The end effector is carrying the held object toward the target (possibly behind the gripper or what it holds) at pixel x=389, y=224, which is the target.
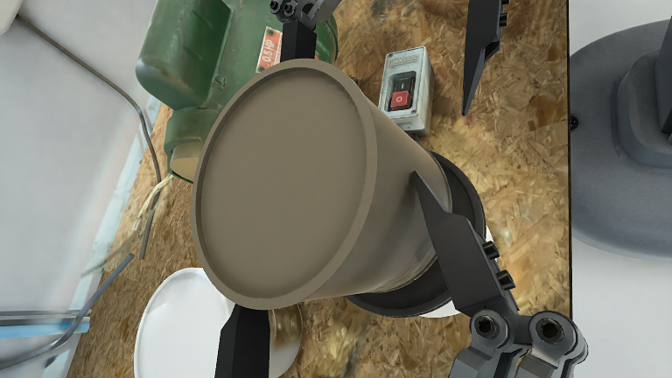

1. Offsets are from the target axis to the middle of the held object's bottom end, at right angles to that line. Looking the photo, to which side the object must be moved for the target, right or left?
Right

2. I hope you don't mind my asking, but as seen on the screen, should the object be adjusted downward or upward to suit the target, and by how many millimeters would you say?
Downward, 7.3 mm

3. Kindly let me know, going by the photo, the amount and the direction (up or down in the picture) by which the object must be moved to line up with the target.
Down, 7.3 mm

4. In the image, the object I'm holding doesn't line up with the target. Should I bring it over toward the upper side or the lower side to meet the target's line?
lower

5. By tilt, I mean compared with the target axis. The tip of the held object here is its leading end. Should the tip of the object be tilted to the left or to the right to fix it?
The tip should be tilted to the left.

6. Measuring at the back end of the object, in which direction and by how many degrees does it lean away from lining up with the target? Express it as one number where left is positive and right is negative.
+6°

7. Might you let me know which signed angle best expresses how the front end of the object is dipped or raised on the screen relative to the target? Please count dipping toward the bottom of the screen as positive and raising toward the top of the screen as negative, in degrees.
-5°

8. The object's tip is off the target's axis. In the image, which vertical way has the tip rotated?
Up

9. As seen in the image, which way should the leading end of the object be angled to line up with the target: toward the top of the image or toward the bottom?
bottom
